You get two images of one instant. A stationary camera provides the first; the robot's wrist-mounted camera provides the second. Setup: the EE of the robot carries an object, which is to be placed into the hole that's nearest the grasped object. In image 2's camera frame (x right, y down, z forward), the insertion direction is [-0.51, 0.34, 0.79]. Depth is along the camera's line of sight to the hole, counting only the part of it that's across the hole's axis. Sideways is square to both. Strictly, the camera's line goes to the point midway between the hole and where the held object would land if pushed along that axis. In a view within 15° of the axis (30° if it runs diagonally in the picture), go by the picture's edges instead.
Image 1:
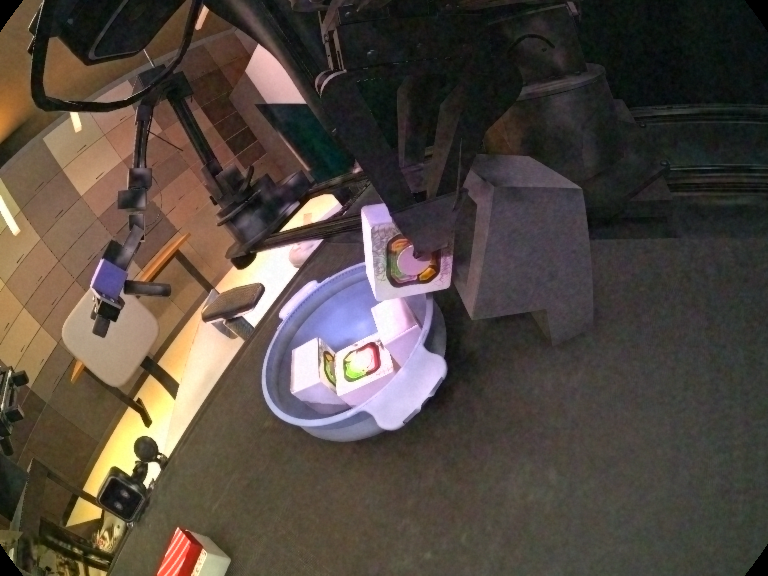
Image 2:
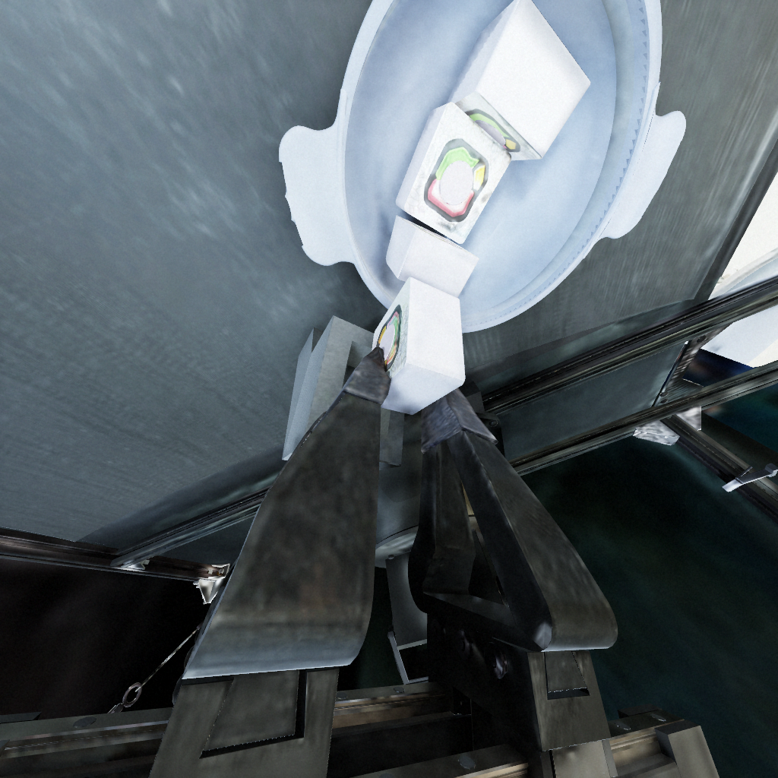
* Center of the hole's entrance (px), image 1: [462, 235]
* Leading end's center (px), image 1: [444, 242]
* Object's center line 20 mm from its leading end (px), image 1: [404, 248]
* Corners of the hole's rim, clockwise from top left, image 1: [457, 183], [477, 204], [466, 288], [450, 258]
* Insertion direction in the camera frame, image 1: [0.99, -0.11, 0.08]
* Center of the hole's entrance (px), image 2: [369, 386]
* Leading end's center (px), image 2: [391, 372]
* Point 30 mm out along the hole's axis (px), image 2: [405, 357]
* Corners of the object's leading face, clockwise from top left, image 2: [374, 332], [413, 345], [410, 415], [364, 405]
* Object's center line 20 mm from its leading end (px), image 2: [412, 350]
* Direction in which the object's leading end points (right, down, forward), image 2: [-0.41, 0.38, 0.83]
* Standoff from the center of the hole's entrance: 6 mm
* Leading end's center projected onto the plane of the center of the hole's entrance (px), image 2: [385, 377]
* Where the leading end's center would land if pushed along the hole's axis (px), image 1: [455, 241]
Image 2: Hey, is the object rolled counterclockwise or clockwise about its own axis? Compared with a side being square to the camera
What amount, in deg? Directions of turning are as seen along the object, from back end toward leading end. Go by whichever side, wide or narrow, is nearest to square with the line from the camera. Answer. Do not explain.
33.0 degrees counterclockwise
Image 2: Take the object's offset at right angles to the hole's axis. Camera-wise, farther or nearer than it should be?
Farther
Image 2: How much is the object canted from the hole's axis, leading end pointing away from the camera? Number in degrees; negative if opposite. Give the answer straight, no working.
+3.8
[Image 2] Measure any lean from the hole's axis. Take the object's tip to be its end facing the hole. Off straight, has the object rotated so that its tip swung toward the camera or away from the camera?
Away from the camera
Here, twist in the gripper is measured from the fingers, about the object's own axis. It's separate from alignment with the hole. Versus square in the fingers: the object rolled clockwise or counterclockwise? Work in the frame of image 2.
Counterclockwise
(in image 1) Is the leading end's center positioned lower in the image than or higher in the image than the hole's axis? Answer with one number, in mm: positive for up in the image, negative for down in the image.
-3
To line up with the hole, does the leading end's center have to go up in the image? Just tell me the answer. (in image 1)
Yes
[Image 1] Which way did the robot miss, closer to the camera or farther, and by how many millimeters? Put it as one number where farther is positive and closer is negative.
+11 mm
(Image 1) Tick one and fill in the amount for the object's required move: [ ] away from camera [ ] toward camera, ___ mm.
Toward camera, 11 mm
